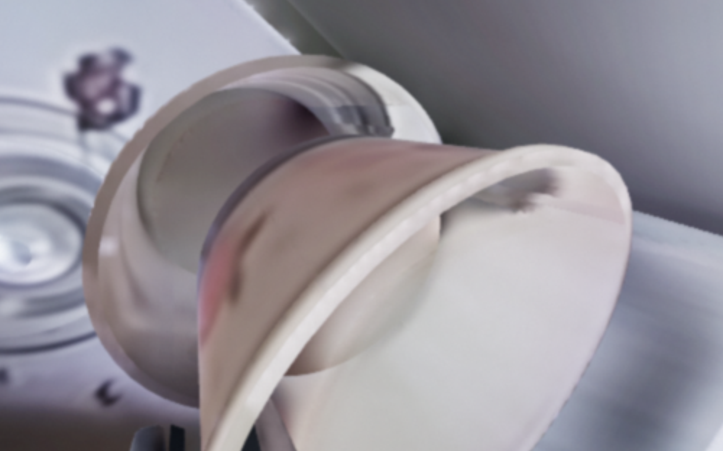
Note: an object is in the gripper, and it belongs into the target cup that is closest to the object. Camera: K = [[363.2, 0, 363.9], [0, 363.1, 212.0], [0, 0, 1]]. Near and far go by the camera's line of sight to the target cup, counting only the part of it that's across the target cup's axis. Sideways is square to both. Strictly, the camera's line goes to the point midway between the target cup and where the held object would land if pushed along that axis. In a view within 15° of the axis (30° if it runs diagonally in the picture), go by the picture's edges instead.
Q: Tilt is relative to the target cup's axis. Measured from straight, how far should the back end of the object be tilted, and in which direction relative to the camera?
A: 2°, toward the camera
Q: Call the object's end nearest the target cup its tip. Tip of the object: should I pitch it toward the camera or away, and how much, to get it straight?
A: Away, 2°
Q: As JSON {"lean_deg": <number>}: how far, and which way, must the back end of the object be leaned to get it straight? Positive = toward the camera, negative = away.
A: {"lean_deg": 2}
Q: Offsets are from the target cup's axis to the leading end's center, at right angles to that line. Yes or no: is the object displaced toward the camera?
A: No
